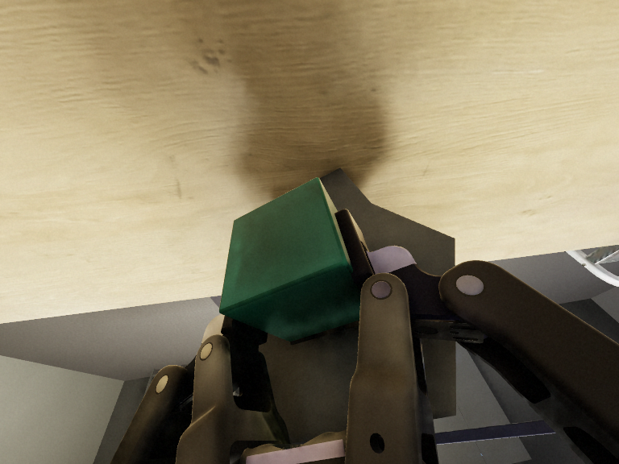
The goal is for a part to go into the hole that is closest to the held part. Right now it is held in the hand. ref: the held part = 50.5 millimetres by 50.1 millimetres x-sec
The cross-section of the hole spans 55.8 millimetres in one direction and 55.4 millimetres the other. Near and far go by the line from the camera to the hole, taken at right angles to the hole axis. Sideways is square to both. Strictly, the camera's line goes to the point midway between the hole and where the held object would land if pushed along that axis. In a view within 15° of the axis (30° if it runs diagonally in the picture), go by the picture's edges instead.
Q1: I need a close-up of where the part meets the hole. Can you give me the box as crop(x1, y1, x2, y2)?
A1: crop(170, 150, 410, 390)
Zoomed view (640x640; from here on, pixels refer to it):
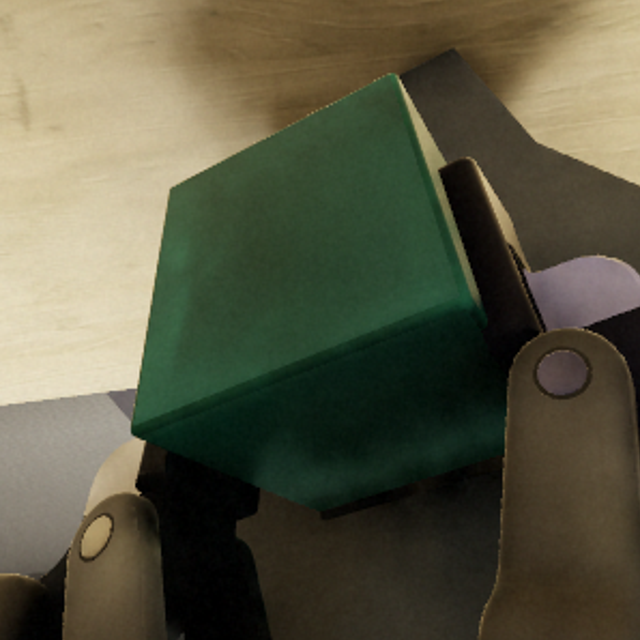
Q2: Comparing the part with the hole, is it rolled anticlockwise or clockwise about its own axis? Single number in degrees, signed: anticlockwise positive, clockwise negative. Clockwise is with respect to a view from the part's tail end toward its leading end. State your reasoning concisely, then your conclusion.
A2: Across its leading end, its midline runs from [310, 396] to [517, 316]
Matched to the hole, that would run from [310, 395] to [518, 317]
So it's rolled about 1° anticlockwise
=> 1
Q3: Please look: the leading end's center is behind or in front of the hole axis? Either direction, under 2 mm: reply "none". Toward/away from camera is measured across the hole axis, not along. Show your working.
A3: Leading end at [408, 358], hole at [413, 362]
Gap along the axis ≈ 9.2 mm
Pushed straight in, it lands at [424, 374]
Its miss has a component of 16.3 px toward the viewer
Scale that way ≈ 3.79 px/mm
Offset = 16.3 / 3.79 = 4.3 mm
=> in front
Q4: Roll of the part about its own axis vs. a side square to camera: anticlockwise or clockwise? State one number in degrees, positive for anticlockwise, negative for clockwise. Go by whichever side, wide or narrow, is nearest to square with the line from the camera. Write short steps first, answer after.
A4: Across its leading end, its midline runs from [310, 396] to [517, 316]
Square to the camera, that would run from [326, 445] to [486, 276]
So it's rolled about 29° clockwise
=> -29
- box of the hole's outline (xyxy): [306, 228, 575, 523]
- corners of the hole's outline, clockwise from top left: [306, 306], [490, 228], [575, 446], [320, 523]
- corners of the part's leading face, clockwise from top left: [303, 305], [483, 228], [564, 437], [318, 516]
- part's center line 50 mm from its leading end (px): [279, 229]
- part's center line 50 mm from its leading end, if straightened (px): [279, 231]
